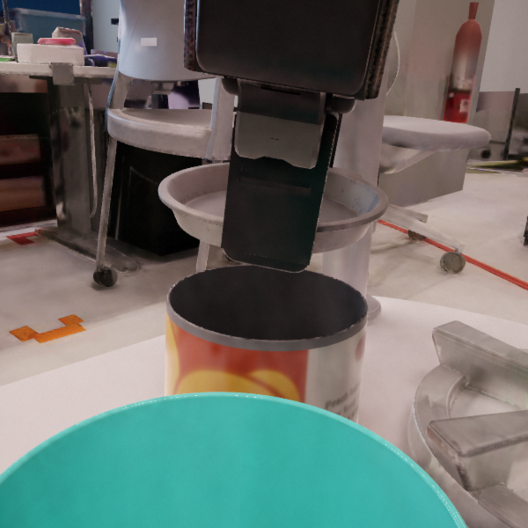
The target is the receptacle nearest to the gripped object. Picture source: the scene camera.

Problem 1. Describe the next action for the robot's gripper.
Swing the gripped object's upper end 5 degrees further from the camera, pivoting on its leading end. Move the gripped object 0.6 mm further from the camera. Then guide it straight in.
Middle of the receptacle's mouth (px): (267, 296)
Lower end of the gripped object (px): (271, 218)
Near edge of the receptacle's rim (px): (265, 340)
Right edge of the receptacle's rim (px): (364, 301)
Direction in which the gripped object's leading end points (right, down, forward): [-0.05, 0.91, 0.41]
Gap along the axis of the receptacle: 25.2 mm
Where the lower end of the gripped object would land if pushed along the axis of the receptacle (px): (267, 297)
